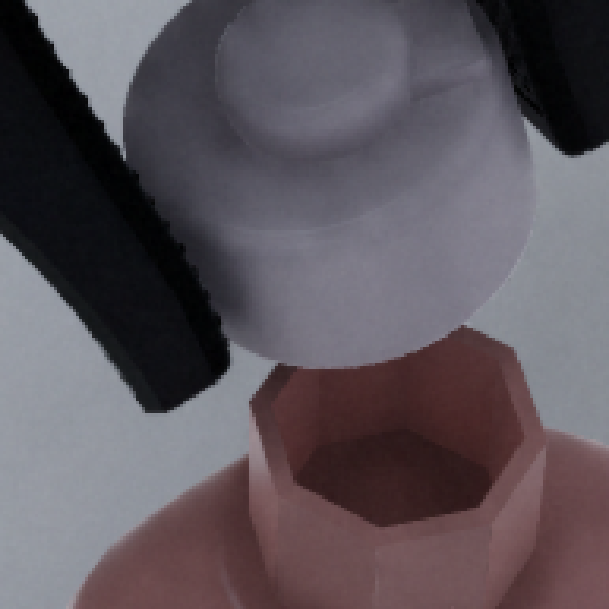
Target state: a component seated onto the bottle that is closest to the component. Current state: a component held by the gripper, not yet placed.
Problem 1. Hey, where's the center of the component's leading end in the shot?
[354, 219]

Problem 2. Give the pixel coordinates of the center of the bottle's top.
[397, 422]

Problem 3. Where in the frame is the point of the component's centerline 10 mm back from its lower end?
[322, 131]

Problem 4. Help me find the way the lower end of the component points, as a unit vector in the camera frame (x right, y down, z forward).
[0.29, 0.60, 0.75]

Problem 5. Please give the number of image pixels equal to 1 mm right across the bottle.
14.8

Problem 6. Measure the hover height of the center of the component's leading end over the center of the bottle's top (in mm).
10.2 mm

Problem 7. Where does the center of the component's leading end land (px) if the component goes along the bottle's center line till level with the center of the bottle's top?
[351, 308]

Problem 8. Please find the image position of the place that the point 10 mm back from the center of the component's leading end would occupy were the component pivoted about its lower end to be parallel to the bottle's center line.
[358, 126]

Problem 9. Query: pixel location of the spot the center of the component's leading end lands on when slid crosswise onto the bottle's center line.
[402, 334]

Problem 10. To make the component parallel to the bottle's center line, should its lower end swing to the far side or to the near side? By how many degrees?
near side, 2 degrees

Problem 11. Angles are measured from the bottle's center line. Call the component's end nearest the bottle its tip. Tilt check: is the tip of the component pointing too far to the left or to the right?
right

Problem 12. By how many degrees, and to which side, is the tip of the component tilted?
13° to the right

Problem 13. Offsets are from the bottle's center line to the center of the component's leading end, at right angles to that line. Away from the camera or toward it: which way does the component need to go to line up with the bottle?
toward

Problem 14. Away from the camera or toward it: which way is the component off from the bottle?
away
